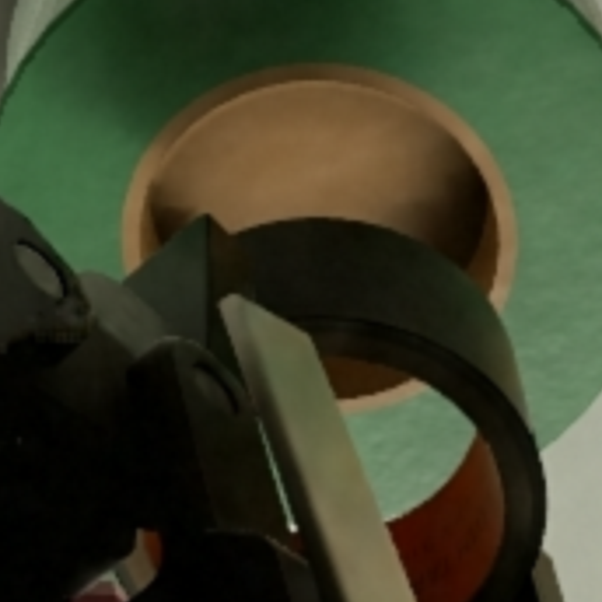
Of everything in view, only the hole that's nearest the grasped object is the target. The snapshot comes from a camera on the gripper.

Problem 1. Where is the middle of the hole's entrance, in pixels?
[319, 249]

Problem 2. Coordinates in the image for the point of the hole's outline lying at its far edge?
[322, 403]

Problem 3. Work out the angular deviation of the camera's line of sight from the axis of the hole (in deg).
27

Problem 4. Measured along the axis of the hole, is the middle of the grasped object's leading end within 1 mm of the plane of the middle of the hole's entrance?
no

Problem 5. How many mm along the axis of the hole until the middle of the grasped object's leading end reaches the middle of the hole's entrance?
31.7 mm

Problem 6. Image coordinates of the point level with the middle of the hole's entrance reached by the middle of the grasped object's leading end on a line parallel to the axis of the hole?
[317, 269]

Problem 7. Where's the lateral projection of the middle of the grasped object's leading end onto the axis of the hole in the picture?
[322, 376]

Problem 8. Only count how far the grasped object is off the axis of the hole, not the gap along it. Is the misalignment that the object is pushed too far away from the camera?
Yes

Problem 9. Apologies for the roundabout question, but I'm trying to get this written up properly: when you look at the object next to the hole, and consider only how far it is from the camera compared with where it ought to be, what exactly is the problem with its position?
It's too far from the camera

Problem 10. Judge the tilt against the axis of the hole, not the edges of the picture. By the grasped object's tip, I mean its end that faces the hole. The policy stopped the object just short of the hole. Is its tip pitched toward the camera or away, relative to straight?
Its tip is pitched away from the camera.

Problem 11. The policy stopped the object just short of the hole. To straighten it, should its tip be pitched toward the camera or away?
Its tip should be pitched toward the camera.
